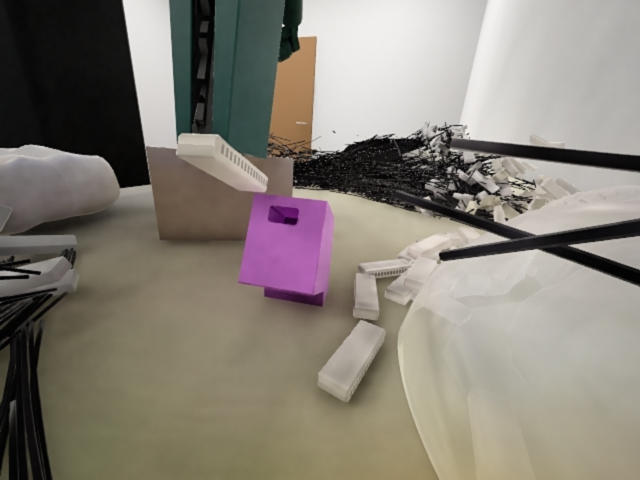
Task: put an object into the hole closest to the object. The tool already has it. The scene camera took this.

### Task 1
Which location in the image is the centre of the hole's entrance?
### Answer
x=283, y=215
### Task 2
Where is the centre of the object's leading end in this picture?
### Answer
x=253, y=183
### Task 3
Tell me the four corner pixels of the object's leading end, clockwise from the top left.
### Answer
x=240, y=174, x=269, y=176, x=267, y=193, x=238, y=190
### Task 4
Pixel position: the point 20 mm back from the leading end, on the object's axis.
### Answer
x=224, y=163
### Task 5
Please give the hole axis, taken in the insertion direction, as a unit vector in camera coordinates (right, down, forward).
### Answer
[0.15, 0.14, 0.98]
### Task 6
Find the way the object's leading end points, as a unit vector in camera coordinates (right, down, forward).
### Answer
[0.15, 0.06, 0.99]
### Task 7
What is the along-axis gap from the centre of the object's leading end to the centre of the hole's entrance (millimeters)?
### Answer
7.7
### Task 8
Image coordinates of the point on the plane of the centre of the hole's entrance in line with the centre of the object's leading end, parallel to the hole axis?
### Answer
x=261, y=190
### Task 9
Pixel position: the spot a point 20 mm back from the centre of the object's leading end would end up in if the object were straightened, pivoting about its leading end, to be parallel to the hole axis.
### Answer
x=224, y=158
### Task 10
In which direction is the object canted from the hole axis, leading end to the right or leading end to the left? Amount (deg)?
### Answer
0°
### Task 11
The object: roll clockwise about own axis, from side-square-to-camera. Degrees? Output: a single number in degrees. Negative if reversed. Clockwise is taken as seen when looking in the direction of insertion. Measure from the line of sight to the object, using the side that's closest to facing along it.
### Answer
-29
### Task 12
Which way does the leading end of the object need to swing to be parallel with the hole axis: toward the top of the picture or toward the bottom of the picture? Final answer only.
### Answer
down
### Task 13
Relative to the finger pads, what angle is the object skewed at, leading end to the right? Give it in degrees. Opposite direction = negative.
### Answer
0
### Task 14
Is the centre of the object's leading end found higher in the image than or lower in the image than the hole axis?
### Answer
higher
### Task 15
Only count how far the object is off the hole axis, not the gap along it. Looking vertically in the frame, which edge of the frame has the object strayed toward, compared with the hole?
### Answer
The top edge
